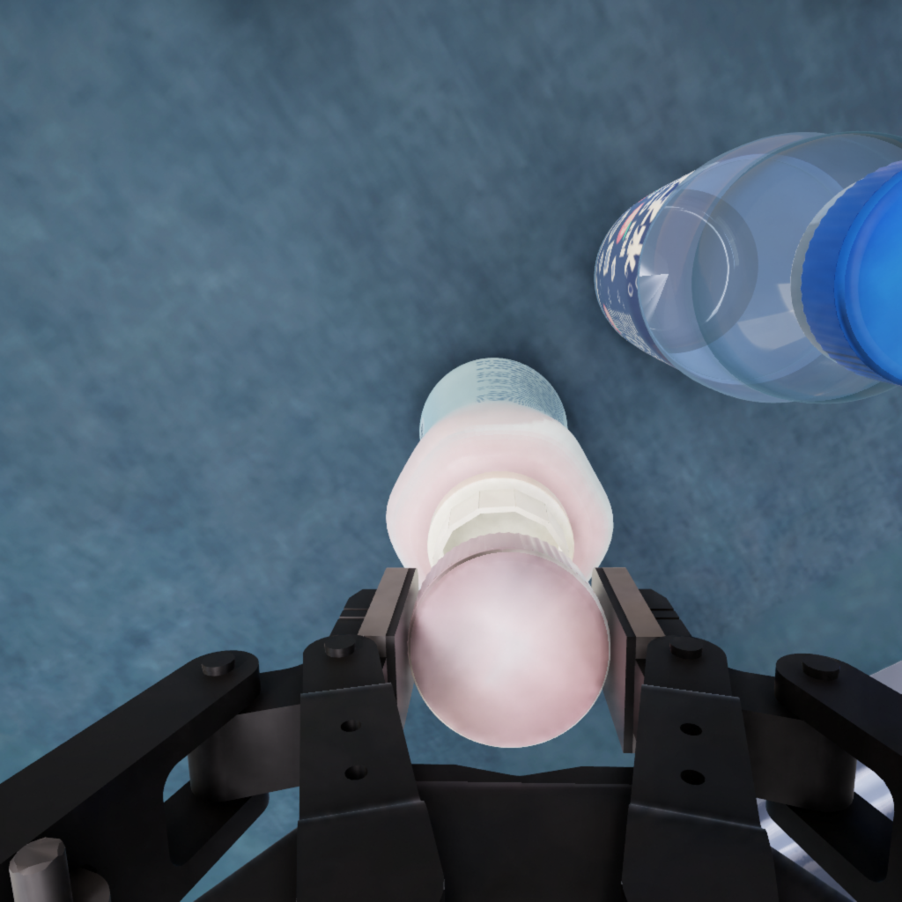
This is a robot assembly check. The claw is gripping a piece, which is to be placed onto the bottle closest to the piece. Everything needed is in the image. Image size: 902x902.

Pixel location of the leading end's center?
[505, 623]
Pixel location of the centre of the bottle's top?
[501, 571]
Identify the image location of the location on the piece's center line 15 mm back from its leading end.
[507, 645]
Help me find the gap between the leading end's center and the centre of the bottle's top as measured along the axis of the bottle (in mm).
21 mm
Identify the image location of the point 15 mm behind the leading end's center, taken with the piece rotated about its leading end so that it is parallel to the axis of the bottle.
[506, 660]
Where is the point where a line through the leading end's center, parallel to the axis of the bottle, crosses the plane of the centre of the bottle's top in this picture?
[503, 582]
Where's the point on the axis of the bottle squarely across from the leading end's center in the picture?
[502, 611]
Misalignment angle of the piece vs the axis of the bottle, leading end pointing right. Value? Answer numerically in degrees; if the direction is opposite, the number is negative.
-1
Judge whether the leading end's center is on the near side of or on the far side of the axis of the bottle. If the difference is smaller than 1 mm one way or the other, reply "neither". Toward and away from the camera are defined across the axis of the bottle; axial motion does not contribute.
far side
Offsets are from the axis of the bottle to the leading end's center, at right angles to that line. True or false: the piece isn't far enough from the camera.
False
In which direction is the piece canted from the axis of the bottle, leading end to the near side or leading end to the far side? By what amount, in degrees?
far side, 11 degrees
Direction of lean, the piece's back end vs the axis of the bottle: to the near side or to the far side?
near side
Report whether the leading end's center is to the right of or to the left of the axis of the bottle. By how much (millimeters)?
0 mm
